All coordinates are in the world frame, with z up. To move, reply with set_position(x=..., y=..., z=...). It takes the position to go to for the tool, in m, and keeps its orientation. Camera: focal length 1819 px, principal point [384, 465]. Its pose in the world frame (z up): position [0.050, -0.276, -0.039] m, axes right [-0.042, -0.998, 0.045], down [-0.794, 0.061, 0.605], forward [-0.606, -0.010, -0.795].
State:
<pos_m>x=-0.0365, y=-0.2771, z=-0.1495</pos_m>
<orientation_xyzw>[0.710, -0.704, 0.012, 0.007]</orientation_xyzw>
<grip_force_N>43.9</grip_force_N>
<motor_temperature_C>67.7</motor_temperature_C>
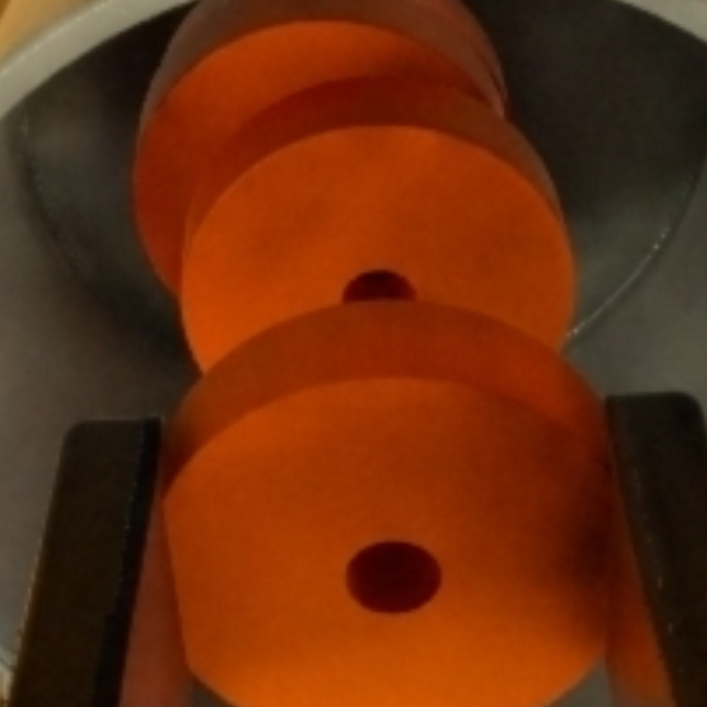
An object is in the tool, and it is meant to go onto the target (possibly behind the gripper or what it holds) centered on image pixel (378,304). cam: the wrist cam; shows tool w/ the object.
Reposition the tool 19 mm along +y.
set_position(x=-0.0365, y=-0.2581, z=-0.1495)
